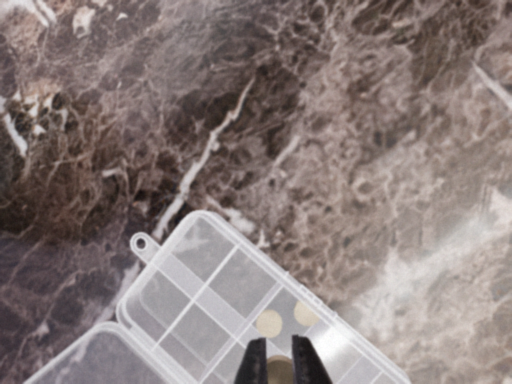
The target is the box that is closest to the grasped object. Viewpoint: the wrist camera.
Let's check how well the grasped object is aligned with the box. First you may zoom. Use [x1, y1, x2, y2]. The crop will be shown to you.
[220, 234, 370, 384]
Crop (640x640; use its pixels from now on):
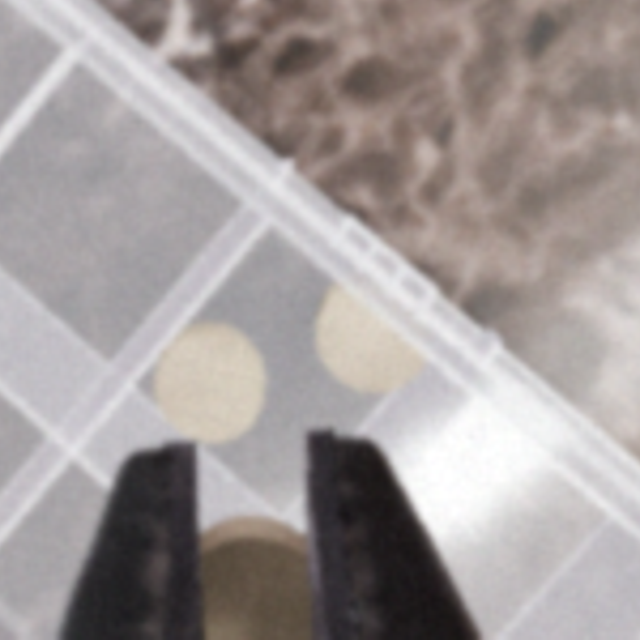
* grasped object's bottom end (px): (252, 580)
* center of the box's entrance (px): (269, 424)
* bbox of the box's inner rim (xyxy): [76, 223, 471, 625]
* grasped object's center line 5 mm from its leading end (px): (254, 623)
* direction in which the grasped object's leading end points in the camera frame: [0.05, -0.04, 1.00]
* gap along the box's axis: 25.2 mm
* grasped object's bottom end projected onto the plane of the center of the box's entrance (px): (273, 425)
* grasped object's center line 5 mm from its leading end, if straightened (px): (246, 621)
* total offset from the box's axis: 0.5 mm
